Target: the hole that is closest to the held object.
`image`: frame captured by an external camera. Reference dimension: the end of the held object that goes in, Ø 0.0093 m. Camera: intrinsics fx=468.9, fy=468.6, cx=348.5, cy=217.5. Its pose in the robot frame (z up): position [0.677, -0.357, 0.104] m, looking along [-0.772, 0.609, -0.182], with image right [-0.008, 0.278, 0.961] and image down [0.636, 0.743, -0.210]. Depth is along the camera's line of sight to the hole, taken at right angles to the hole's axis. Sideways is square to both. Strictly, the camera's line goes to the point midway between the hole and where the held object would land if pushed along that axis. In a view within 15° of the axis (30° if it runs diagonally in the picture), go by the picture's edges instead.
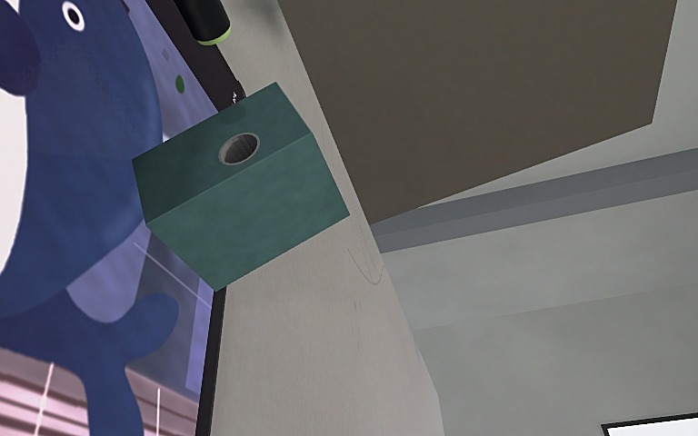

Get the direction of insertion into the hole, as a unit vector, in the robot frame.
[-0.22, 0.98, 0.00]

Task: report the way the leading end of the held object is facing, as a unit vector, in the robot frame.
[-0.29, 0.95, -0.08]

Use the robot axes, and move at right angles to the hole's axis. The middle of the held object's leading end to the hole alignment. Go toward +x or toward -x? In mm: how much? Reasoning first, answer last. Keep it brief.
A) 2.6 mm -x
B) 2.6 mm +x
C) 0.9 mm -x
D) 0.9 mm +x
Move to the right ≈ -9.9 mm, along [-0.40, -0.09, 0.91]
Move away from the viewer ≈ 3.4 mm, along [-0.89, -0.20, -0.41]
x: -9.9 × -0.4 + 3.4 × -0.89 = 0.9 mm
=> D

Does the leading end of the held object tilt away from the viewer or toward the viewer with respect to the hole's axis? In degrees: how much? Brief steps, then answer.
If it were straight, the held object would be seen about 66° from end-on
It's seen about 60° from end-on
Its tail end leans 66 - 60 = 6° toward the viewer, so its leading end points away from the viewer
=> 6 degrees away
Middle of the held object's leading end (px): (214, 33)
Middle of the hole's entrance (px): (239, 148)
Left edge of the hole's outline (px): (221, 158)
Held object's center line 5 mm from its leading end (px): (204, 15)
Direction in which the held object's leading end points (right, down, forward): [0.19, 0.54, 0.82]
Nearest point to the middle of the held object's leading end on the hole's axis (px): (174, 48)
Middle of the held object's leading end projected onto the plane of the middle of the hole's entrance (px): (271, 137)
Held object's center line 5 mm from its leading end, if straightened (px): (203, 14)
